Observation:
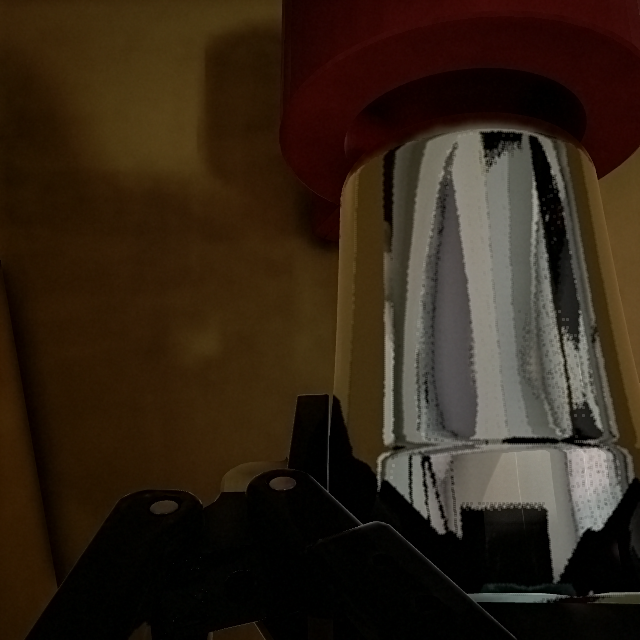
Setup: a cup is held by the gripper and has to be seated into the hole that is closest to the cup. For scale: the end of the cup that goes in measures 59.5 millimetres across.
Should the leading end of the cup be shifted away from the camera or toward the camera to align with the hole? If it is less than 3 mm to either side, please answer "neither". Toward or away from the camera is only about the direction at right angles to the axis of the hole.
away
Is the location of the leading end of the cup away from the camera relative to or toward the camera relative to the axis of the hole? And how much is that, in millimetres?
toward, 10.2 mm
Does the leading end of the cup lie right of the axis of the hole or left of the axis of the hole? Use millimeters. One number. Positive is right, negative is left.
-0.4
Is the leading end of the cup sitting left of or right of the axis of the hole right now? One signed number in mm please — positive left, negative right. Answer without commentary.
0.4
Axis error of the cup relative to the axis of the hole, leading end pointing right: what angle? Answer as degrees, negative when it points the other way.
-1
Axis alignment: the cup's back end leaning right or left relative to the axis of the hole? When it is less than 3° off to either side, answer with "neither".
neither
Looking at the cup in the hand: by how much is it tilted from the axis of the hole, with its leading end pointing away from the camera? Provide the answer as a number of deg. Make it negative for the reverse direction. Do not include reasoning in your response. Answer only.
0
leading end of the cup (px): x=462, y=173
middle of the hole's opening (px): x=461, y=143
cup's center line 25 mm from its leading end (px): x=470, y=271
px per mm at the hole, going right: 4.0
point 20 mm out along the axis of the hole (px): x=466, y=214
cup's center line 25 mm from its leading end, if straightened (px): x=469, y=271
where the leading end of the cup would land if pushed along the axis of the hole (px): x=458, y=121
